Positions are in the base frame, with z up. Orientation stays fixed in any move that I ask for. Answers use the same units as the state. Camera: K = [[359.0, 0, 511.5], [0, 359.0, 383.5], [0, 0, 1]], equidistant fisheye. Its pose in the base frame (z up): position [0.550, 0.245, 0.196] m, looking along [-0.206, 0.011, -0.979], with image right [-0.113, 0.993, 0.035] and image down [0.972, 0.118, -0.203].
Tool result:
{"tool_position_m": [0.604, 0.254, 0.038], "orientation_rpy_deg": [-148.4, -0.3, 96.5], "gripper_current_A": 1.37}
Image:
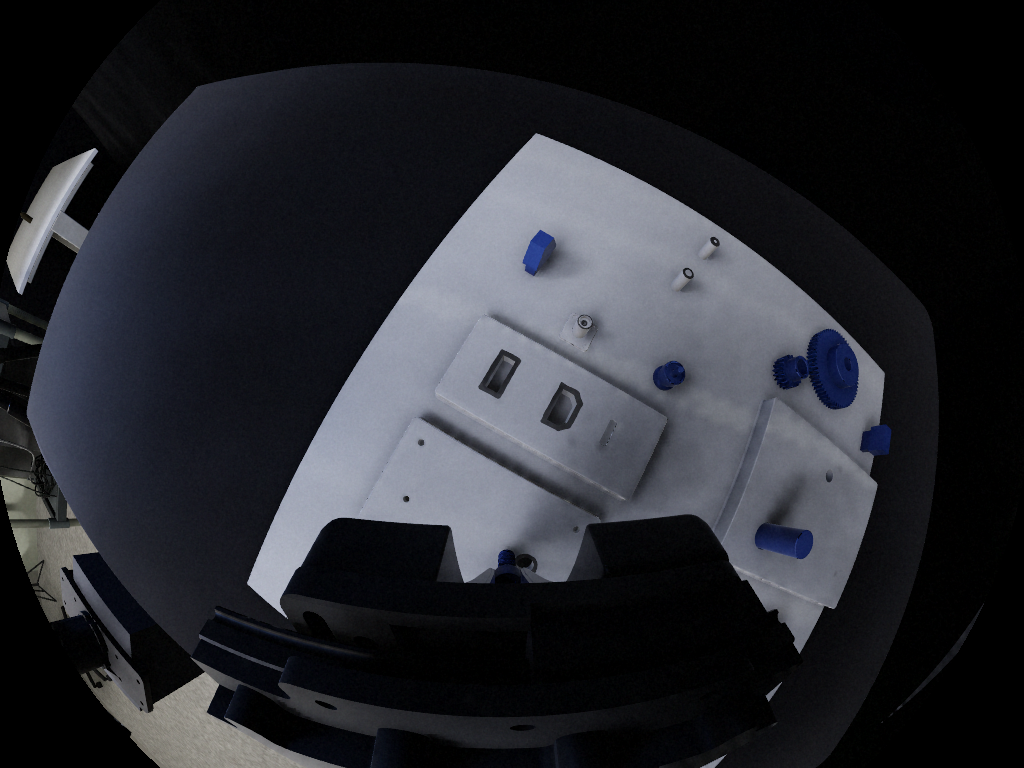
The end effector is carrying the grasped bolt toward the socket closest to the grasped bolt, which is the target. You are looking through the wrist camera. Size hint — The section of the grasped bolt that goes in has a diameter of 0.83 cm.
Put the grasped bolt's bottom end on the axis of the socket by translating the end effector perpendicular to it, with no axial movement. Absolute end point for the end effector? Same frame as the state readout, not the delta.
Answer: [0.609, 0.264, 0.038]

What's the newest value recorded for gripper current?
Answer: 1.37 A
